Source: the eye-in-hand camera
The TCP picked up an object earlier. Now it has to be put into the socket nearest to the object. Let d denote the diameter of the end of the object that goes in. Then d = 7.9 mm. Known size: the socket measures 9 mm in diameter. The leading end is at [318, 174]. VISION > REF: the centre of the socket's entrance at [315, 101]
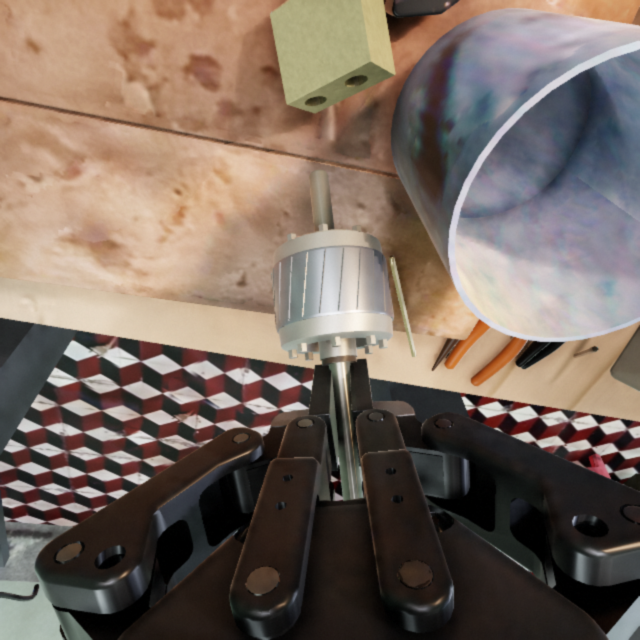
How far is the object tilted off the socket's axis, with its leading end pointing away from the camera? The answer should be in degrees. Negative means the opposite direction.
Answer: 17

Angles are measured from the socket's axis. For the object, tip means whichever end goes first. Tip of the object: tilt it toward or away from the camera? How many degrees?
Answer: Toward, 17°

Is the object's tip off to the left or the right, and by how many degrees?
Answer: The right, 3°

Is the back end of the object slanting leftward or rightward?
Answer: It slants leftward.

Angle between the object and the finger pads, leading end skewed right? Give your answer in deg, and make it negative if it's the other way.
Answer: -1

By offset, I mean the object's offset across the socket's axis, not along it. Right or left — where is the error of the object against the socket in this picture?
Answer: Left

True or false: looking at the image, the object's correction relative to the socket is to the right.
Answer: True
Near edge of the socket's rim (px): [314, 96]
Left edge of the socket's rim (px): [304, 103]
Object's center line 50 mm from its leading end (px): [331, 291]
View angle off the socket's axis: 69°
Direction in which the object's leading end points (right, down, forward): [-0.10, -0.97, 0.21]
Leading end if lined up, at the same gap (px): [328, 172]
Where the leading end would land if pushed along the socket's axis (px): [305, 103]
